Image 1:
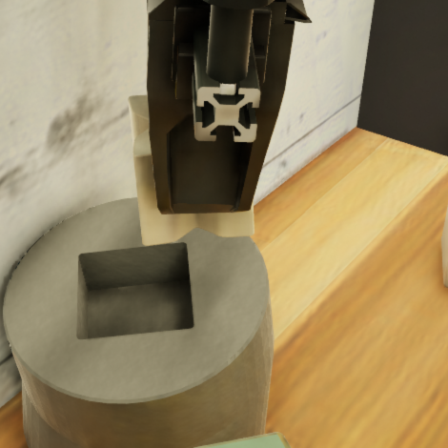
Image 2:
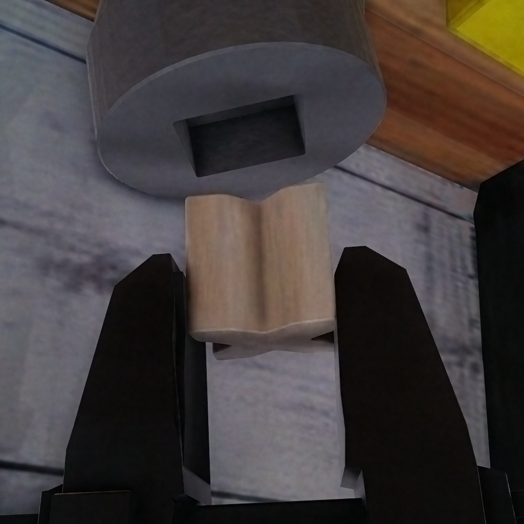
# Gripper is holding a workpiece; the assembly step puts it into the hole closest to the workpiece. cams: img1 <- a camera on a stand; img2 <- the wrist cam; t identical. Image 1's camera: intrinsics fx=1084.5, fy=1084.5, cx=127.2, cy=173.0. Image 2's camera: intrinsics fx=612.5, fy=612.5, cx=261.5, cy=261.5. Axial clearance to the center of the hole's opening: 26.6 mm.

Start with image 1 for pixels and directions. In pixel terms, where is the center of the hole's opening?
(133, 289)
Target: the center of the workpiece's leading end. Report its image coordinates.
(193, 208)
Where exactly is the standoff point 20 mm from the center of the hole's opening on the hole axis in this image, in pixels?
(121, 234)
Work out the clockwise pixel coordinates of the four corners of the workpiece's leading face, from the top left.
(137, 182), (240, 172), (254, 236), (142, 247)
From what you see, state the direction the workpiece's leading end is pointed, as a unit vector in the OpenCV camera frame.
[0.09, 0.81, 0.58]
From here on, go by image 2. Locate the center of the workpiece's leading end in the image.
(263, 216)
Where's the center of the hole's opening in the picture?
(244, 139)
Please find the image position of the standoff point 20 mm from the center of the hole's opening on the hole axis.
(260, 218)
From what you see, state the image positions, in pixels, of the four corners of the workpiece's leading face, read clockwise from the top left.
(183, 195), (324, 179), (330, 235), (214, 246)
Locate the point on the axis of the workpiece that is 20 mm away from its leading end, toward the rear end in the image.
(268, 318)
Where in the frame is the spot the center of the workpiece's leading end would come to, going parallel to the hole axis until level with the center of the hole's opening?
(238, 97)
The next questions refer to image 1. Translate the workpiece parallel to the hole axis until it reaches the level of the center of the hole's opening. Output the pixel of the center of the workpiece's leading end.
(205, 284)
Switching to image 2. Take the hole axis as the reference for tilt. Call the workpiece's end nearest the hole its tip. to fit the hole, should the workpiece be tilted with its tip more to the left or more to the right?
left
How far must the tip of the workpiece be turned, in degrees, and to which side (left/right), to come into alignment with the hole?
8 degrees, left
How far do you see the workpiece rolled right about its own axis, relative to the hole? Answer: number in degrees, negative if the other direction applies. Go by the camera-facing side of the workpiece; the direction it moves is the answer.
-3
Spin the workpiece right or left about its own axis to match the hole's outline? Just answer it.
right
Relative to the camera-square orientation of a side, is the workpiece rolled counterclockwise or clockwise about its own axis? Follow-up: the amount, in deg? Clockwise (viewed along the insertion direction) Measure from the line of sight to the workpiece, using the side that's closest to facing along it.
counterclockwise, 7°
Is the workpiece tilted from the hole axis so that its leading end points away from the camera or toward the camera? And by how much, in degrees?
away, 3°
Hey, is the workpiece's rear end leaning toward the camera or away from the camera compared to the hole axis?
toward
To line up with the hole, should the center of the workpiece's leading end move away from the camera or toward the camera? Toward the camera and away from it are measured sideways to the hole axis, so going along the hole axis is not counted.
away
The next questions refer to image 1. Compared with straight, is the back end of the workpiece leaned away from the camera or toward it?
Away from the camera
